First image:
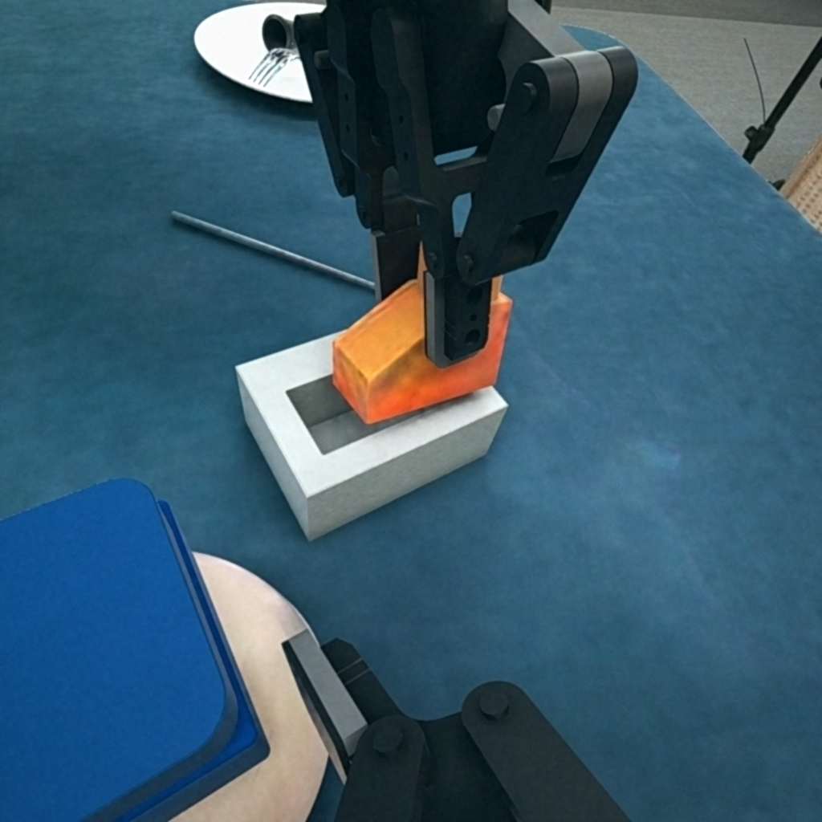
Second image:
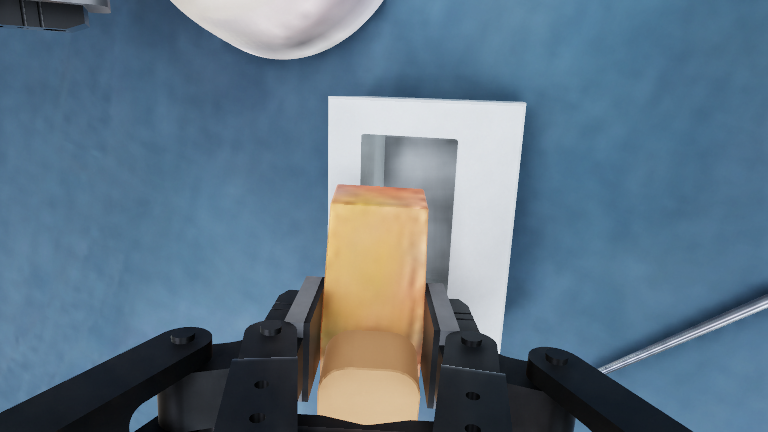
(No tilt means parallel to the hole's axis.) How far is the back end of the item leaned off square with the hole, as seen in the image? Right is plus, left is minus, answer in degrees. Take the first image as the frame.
-5°
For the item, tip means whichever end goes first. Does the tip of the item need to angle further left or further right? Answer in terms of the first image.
Further left
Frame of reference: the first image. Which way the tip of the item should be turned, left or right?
It should be turned to the left.
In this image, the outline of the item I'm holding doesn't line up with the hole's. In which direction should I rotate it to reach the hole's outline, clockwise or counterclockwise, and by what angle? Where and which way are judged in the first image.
Counterclockwise, 2°.
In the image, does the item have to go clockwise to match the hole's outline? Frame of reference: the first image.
No.
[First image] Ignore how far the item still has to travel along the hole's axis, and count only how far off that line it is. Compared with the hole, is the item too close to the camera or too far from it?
Too far
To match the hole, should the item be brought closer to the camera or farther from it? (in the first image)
Closer
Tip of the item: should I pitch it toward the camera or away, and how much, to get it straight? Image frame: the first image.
Away, 15°
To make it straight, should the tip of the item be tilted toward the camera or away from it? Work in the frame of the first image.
The tip should be tilted 15° away from the camera.
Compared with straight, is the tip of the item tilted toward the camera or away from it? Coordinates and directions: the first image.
The tip is tilted 15° toward the camera.
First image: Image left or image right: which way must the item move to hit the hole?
Image left
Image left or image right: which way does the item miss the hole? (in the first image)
Image right
